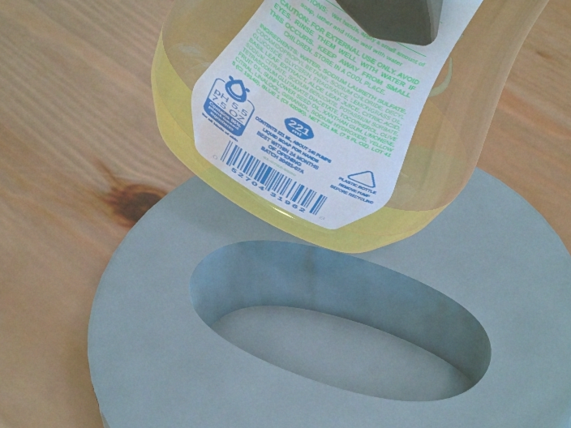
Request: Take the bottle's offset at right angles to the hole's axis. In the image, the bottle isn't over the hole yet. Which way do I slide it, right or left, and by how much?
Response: Right, 10.5 mm
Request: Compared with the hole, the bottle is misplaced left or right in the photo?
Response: Left
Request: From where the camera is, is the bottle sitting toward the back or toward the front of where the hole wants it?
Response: back
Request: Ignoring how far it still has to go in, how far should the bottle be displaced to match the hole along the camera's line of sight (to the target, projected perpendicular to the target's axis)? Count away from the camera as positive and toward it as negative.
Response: -28.3 mm
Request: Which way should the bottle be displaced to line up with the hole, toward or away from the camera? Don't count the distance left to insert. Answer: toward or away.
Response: toward
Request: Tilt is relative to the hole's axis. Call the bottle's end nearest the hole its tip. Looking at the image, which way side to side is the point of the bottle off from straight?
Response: Left
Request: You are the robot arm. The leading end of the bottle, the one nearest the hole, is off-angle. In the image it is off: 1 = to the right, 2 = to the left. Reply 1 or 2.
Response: 2
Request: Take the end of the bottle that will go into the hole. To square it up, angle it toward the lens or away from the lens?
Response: Toward the lens
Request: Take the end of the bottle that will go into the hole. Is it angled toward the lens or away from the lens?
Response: Away from the lens
